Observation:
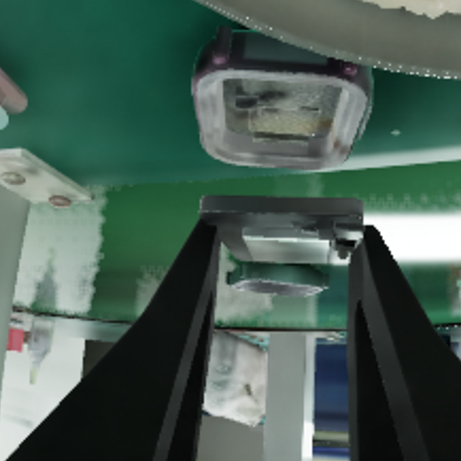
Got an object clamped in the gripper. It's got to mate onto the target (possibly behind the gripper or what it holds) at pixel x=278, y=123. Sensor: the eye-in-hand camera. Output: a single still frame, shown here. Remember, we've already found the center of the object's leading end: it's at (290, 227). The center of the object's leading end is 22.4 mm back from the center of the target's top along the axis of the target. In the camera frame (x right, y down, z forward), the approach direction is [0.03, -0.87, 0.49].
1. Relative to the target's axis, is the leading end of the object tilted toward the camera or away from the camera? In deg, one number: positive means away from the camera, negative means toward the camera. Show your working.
If it were straight, the object would be seen about 73° from end-on
It's seen about 74° from end-on
Its back end leans 74 - 73 = 1° away from the camera, so its leading end points toward the camera
=> -1
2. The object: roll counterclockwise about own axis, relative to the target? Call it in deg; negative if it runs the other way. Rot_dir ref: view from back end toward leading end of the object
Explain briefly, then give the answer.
Across its leading end, its midline runs from (220, 224) to (363, 228)
Matched to the target, that would run from (219, 221) to (361, 231)
So it's rolled about 10° counterclockwise
=> 10
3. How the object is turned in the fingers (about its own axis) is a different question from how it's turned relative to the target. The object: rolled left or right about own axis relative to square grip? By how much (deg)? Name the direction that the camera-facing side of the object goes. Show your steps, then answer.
Across its leading end, its midline runs from (220, 224) to (363, 228)
Square in the fingers, that would run from (219, 221) to (361, 231)
So it's rolled about 10° left
=> left, 10°
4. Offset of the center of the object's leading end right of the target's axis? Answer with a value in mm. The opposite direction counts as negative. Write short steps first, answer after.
Leading end at (290, 227), target at (278, 123)
Gap along the axis ≈ 22.4 mm
Pushed straight on, it lands at (295, 128)
Its miss has a component of 16.7 px right
Scale that way ≈ 4.63 px/mm
Offset = 16.7 / 4.63 = 3.6 mm
=> 3.6
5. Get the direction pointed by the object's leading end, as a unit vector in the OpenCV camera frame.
[0.05, -0.88, 0.48]
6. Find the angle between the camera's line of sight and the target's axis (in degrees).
63°
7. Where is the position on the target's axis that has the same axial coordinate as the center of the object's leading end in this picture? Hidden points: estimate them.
(272, 223)
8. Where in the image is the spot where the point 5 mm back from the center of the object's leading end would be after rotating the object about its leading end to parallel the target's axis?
(289, 250)
